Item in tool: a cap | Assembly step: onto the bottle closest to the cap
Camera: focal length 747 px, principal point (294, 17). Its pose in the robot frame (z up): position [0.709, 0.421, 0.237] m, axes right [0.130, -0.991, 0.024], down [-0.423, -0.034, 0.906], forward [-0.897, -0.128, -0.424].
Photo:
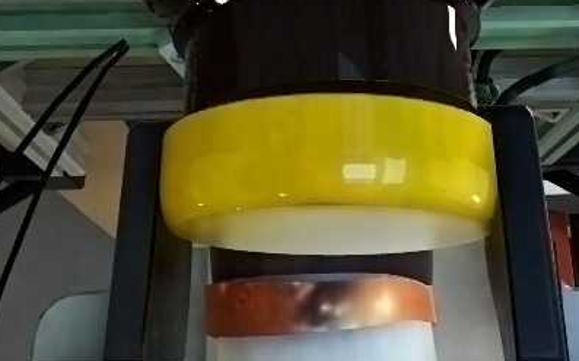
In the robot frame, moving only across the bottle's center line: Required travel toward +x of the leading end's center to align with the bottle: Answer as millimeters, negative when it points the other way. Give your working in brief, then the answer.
Move to the right ≈ 0.1 mm, along [0.18, -0.98, 0.00]
Move further from the camera ≈ -3.9 mm, along [-0.98, -0.18, 0.00]
x: 0.1 × 0.18 + -3.9 × -0.98 = 3.8 mm
Answer: 3.8
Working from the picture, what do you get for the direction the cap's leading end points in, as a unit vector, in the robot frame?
[0.01, -0.03, -1.00]
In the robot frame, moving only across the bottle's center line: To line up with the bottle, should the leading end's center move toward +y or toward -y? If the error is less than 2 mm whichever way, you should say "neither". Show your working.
Move to the right ≈ 0.1 mm, along [0.18, -0.98, 0.00]
Move further from the camera ≈ -3.9 mm, along [-0.98, -0.18, 0.00]
y: 0.1 × -0.98 + -3.9 × -0.18 = 0.6 mm
Answer: neither
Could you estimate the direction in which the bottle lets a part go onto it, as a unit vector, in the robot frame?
[0.00, 0.00, -1.00]
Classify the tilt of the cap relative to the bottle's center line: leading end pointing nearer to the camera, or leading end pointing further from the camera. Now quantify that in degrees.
0 degrees
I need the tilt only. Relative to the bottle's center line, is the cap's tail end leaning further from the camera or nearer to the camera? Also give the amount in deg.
0 degrees
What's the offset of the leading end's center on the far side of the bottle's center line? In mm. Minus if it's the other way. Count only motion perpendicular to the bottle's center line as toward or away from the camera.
3.9
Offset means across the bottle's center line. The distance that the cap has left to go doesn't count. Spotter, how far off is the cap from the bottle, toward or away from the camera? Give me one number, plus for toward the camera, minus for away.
-3.9 mm
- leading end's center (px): (329, 145)
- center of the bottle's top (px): (329, 132)
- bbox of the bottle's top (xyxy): [184, 82, 479, 167]
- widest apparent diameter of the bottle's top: 296 px
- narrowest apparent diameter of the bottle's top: 85 px
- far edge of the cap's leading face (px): (331, 181)
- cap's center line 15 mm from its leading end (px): (330, 235)
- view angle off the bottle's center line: 74 degrees
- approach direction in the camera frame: [-0.02, -0.91, 0.42]
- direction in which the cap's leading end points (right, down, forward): [0.01, -0.91, 0.42]
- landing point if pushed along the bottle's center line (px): (329, 138)
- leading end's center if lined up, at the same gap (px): (329, 139)
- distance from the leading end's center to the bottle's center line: 3.9 mm
